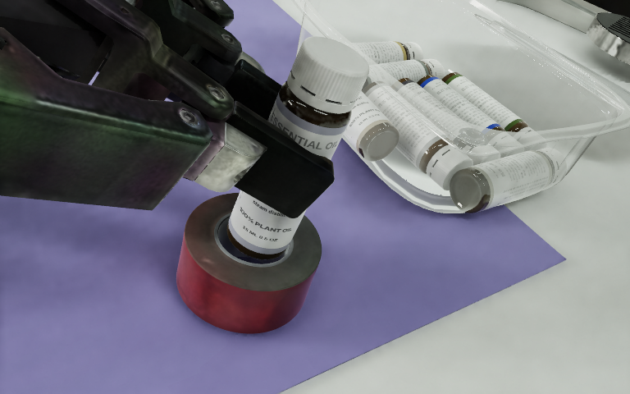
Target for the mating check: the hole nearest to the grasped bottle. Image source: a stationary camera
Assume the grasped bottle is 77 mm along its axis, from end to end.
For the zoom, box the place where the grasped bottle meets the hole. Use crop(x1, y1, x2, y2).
crop(130, 70, 420, 360)
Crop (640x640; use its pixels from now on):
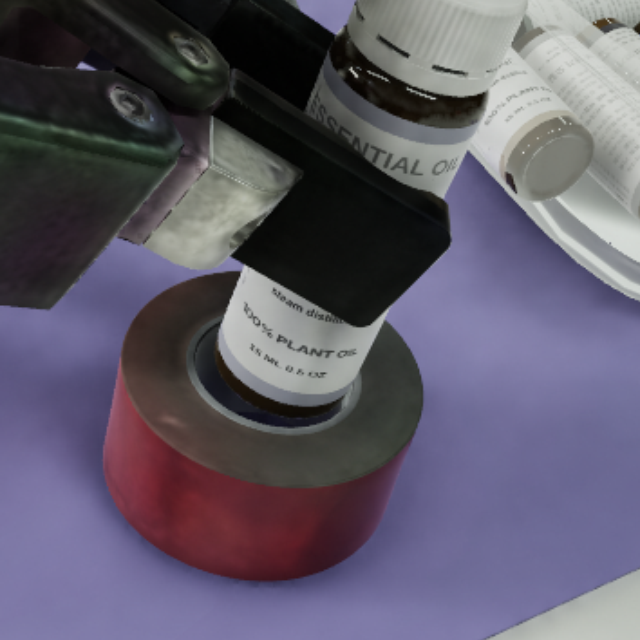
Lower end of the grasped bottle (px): [280, 370]
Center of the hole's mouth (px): [274, 368]
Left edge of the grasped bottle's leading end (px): [213, 346]
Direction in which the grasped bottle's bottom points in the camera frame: [-0.36, 0.73, 0.58]
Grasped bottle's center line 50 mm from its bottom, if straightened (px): [346, 120]
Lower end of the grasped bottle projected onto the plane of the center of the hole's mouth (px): [277, 379]
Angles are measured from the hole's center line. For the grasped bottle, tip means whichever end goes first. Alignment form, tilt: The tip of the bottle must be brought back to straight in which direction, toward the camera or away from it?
The tip must be brought back 2° away from the camera.
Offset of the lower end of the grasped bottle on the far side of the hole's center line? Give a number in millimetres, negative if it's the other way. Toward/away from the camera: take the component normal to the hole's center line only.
-2.2
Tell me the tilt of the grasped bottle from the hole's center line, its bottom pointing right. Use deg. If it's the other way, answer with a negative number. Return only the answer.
-7
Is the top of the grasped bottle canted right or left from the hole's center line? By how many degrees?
Right, 7°
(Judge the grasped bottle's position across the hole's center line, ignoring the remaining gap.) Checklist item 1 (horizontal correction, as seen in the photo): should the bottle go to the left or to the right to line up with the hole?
Left
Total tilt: 7°
